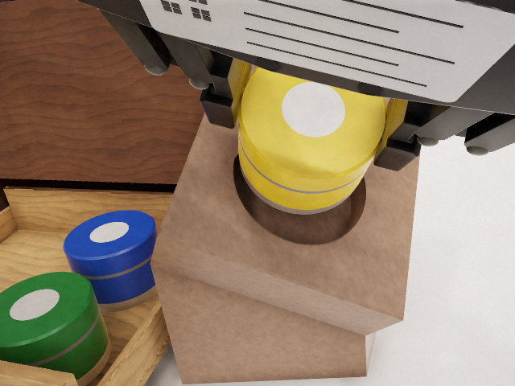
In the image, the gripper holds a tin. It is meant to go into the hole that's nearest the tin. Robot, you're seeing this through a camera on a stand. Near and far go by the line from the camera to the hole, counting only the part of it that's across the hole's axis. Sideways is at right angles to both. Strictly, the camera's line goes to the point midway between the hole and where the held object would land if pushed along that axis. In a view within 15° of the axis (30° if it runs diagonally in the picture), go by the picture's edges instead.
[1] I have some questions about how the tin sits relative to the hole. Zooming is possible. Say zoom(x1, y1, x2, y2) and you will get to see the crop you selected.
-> zoom(170, 50, 460, 340)
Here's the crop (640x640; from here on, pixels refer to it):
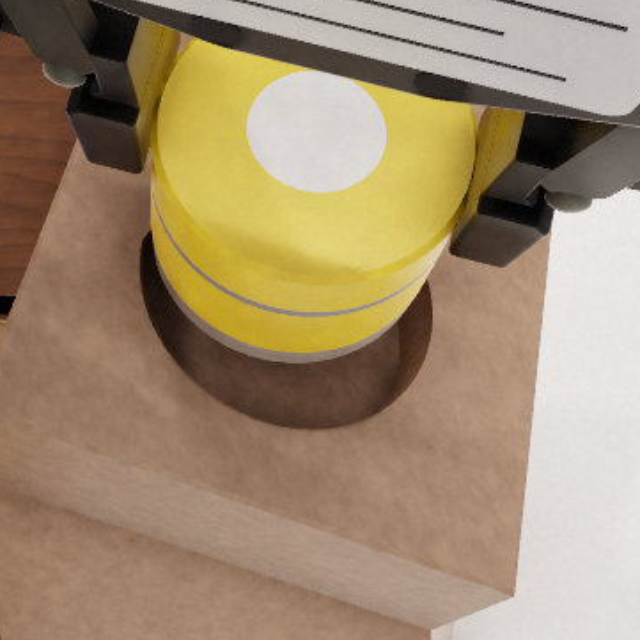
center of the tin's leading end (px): [289, 234]
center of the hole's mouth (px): [290, 283]
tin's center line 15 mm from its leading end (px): [303, 181]
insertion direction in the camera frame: [-0.26, 0.43, 0.86]
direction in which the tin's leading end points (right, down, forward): [-0.03, 0.37, 0.93]
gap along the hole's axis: 6.9 mm
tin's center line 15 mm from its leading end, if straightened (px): [330, 175]
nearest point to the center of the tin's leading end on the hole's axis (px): [307, 260]
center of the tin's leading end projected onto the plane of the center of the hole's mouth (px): [273, 258]
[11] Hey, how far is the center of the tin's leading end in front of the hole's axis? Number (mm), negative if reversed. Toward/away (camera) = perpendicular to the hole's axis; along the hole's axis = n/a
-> -1.8
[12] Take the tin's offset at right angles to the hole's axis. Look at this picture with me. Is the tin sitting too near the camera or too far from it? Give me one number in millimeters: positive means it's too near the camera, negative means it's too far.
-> -1.8 mm
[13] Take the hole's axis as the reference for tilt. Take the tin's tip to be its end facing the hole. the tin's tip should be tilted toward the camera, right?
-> yes
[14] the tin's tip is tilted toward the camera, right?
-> no
